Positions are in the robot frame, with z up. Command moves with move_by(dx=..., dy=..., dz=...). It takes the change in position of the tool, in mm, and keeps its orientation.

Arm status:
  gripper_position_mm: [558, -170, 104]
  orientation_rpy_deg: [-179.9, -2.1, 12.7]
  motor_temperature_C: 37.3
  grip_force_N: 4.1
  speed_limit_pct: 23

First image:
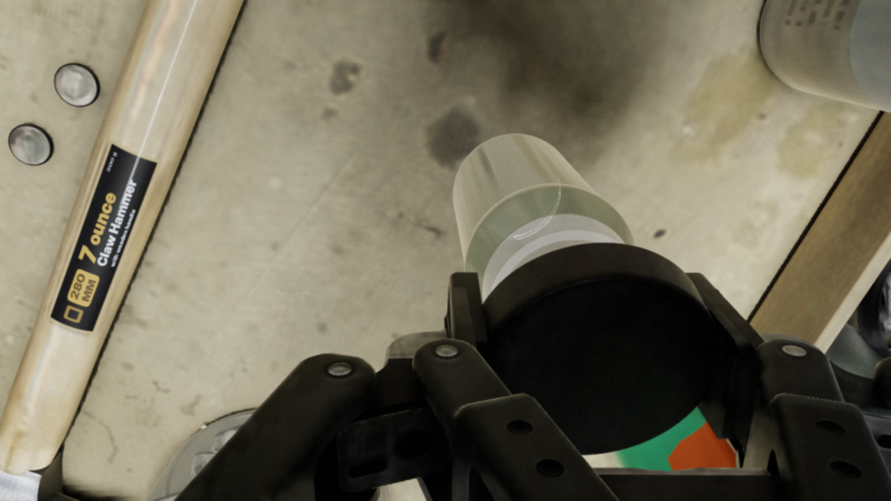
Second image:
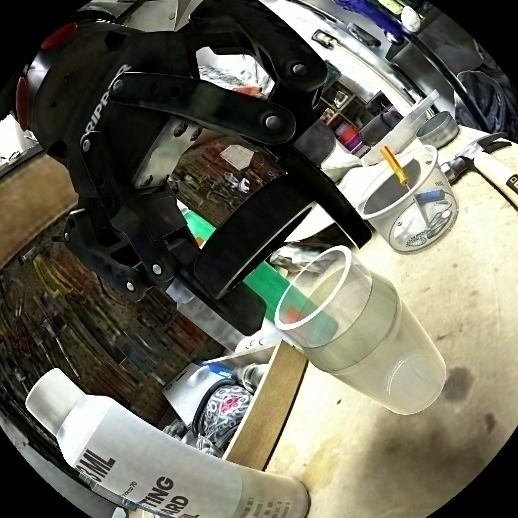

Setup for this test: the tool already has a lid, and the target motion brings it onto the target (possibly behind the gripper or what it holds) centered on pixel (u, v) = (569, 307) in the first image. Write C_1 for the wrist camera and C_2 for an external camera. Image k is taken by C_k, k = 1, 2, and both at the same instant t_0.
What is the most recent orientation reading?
[-179.9, -2.1, 12.7]

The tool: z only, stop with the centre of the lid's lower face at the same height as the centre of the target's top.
move_by(dx=0, dy=0, dz=-21)

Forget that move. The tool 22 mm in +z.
move_by(dx=0, dy=0, dz=22)
